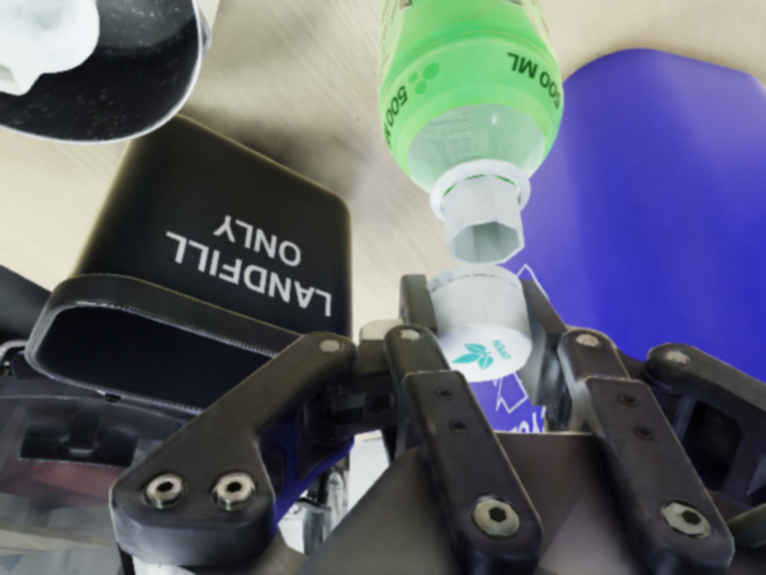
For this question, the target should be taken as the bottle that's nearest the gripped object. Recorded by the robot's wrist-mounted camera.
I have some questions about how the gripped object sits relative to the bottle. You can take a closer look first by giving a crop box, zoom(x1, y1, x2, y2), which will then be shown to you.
zoom(370, 160, 630, 420)
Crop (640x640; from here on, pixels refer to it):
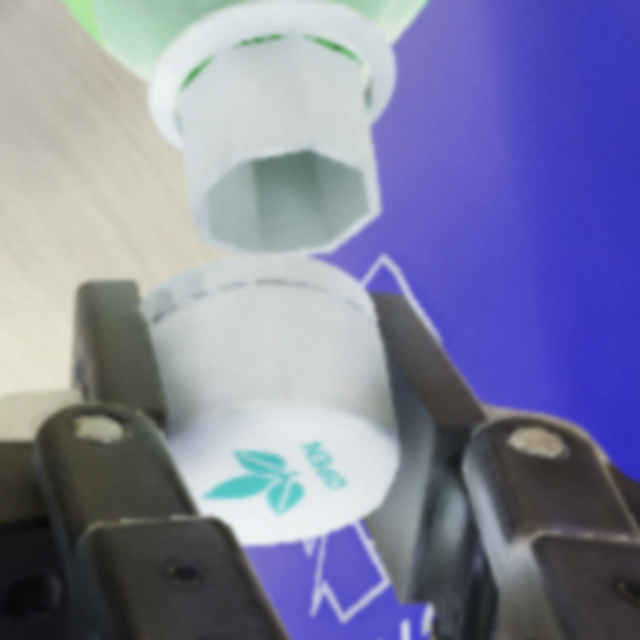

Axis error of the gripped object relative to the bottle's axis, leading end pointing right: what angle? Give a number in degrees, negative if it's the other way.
-1
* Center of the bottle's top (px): (284, 205)

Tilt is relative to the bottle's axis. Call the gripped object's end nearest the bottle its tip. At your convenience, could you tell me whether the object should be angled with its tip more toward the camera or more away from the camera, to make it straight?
Toward
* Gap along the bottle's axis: 16.4 mm
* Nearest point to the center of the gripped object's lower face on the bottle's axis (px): (297, 316)
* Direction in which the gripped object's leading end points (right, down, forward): [0.00, -0.78, 0.63]
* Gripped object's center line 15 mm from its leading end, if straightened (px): (259, 445)

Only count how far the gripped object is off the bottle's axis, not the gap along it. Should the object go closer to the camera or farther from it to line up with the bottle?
Closer
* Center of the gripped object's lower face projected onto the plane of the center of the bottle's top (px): (238, 222)
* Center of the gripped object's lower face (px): (248, 332)
